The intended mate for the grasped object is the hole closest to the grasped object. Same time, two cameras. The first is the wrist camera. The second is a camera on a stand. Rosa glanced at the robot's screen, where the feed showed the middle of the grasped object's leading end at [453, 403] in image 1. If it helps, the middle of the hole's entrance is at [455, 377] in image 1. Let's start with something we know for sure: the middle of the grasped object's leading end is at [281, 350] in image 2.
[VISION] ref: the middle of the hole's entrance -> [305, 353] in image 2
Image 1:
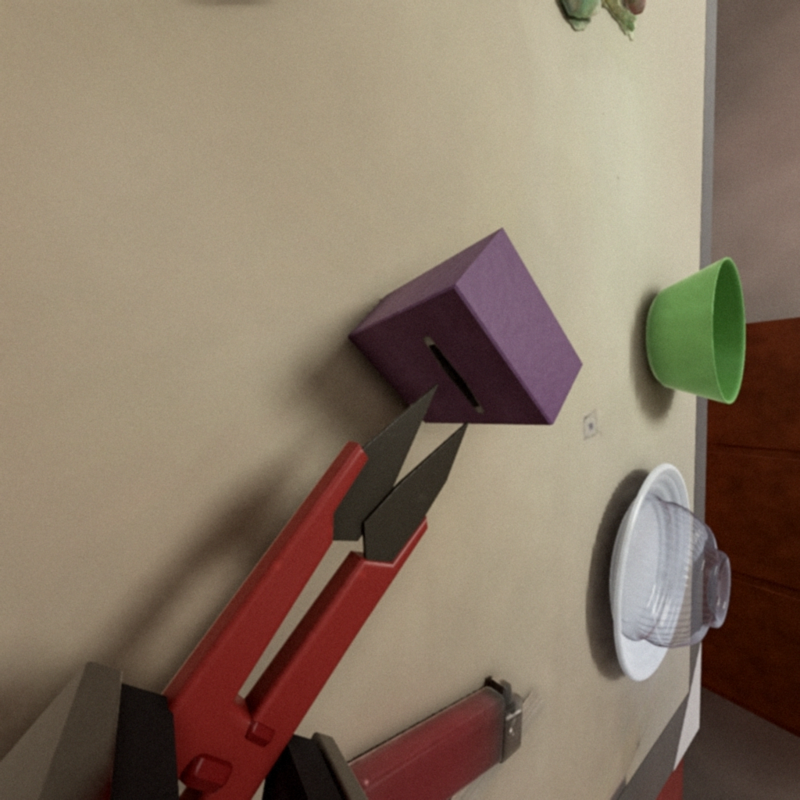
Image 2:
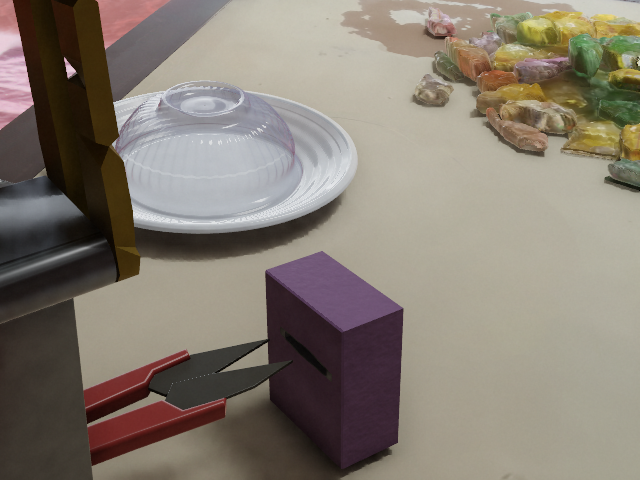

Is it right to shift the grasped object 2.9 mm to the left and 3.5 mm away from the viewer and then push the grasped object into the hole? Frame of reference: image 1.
Yes. It's already straight, so go ahead.
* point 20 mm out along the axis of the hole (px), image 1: [410, 441]
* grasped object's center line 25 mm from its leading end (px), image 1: [388, 496]
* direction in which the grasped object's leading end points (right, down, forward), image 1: [0.56, -0.72, 0.41]
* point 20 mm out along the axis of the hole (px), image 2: [242, 377]
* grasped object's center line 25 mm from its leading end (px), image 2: [198, 381]
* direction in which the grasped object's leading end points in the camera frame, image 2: [0.83, -0.27, 0.48]
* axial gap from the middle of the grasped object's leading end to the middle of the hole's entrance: 8.1 mm
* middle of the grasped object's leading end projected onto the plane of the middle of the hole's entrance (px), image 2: [306, 340]
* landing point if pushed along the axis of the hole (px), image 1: [470, 377]

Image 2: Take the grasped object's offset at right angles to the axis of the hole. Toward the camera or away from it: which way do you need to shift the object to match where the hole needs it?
Away

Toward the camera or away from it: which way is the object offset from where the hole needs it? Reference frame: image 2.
Toward
